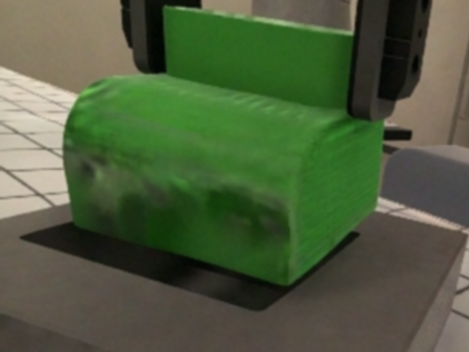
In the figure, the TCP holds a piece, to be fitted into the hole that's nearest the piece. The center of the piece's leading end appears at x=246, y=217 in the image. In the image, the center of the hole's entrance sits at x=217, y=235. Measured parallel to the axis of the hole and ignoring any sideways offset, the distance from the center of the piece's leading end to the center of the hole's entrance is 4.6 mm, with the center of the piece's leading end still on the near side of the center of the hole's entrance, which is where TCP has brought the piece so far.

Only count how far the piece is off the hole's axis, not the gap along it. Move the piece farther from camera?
No
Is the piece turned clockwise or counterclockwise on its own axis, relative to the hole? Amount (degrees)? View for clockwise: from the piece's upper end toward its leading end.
clockwise, 0.9°
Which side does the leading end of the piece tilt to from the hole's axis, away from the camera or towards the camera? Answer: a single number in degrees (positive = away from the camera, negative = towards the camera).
+4.0
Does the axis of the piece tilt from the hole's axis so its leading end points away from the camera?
yes
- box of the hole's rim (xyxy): [13, 188, 363, 313]
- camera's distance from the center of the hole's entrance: 15.7 cm
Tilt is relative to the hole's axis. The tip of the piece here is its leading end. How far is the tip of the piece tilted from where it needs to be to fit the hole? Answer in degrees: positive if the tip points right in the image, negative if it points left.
+3.5°
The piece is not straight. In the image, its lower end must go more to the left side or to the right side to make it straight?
left
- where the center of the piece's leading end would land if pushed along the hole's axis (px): x=245, y=231
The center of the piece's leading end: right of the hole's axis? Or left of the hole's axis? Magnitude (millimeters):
right, 8 mm
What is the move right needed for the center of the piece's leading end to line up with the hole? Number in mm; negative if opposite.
-8
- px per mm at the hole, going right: 3.6
